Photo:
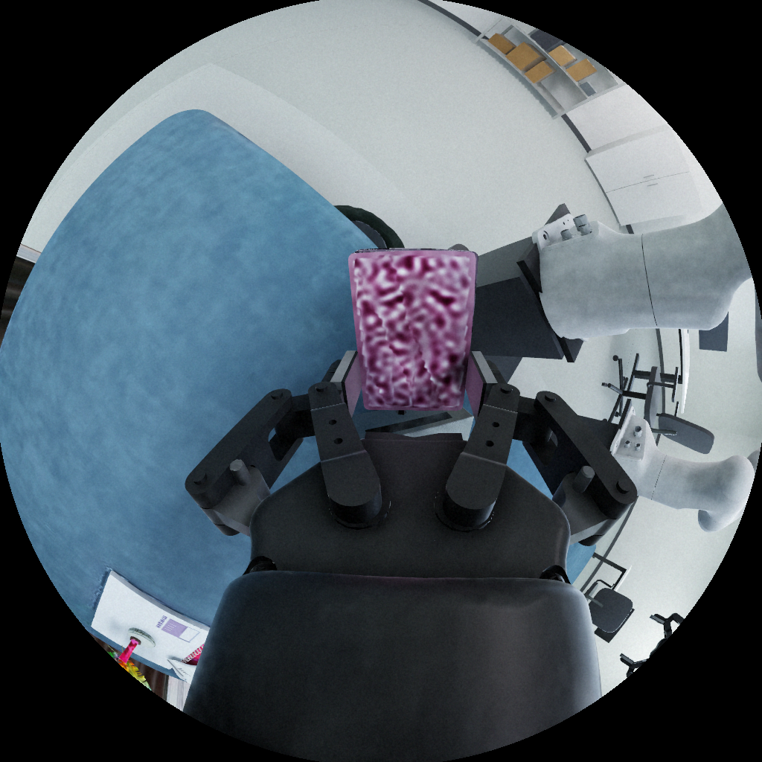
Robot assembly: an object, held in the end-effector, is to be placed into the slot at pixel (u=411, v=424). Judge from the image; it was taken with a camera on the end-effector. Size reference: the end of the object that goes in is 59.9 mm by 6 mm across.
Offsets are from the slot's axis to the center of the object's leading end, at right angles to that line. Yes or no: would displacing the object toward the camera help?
No
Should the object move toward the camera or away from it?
away
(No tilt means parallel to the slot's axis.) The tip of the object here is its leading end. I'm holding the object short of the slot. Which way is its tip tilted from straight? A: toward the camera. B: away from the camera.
B
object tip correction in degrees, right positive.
-3
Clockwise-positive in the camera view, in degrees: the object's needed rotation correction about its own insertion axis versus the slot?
-28°
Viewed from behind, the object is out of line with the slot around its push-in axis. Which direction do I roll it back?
Counterclockwise
